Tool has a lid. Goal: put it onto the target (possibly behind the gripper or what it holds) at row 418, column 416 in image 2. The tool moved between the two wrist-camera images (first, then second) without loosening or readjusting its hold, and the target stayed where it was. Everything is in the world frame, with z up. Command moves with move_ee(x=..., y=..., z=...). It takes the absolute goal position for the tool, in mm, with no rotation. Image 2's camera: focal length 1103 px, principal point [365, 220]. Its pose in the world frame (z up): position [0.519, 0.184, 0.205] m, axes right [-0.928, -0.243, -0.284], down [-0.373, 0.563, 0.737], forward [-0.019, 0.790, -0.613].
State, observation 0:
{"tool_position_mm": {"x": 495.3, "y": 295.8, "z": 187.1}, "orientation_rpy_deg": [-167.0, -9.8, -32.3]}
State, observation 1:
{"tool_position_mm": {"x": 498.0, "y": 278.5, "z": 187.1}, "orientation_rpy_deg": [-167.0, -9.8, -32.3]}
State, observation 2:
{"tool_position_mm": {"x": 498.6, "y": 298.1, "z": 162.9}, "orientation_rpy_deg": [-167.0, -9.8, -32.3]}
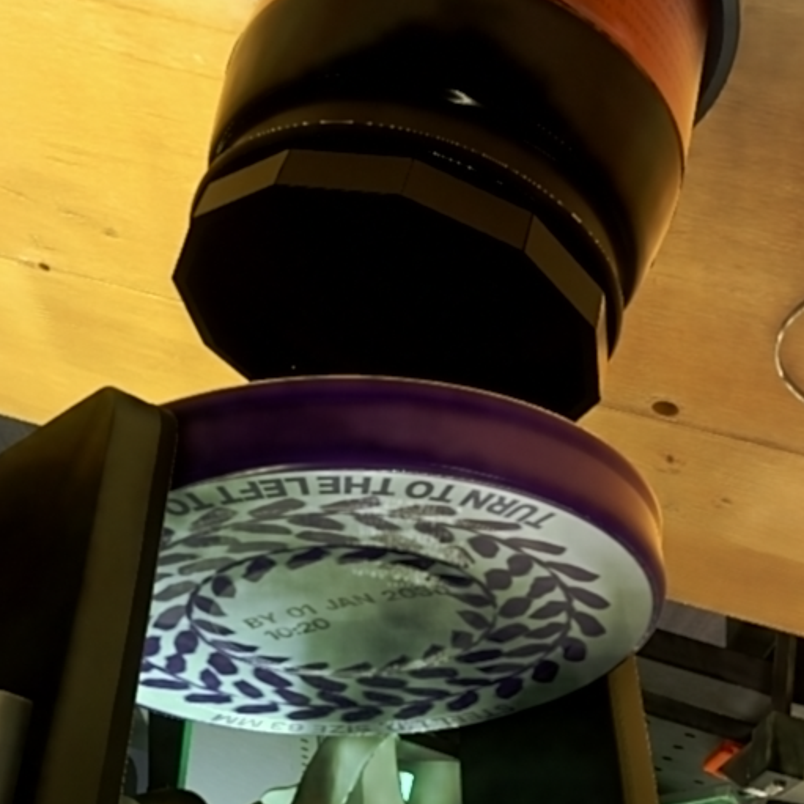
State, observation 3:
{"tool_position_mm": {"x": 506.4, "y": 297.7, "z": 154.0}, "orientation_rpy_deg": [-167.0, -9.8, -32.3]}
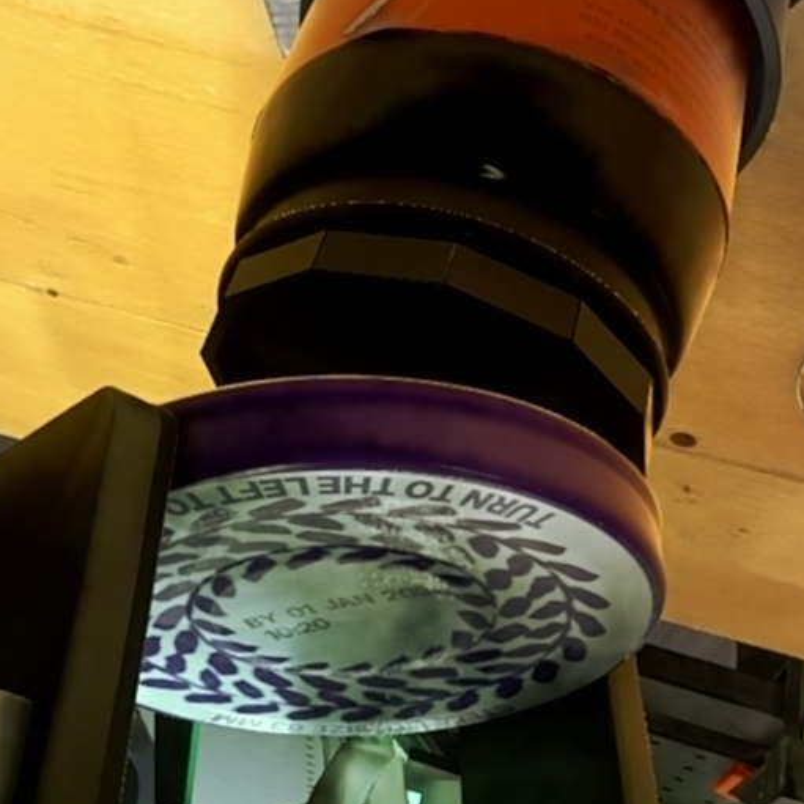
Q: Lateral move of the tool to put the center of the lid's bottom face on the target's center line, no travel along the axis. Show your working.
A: Now at {"x": 506.4, "y": 297.7, "z": 154.0}
Move by {"x": -5.0, "y": 11.0, "z": 0.0}
x: 506.4 - 5.0 = 501.4
y: 297.7 + 11.0 = 308.7
z: 154.0 + 0.0 = 154.0
=> move_ee(x=501.4, y=308.7, z=154.0)
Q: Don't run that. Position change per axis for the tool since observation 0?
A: {"x": 11.1, "y": 1.9, "z": -33.1}
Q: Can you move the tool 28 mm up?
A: move_ee(x=506.4, y=297.7, z=182.0)
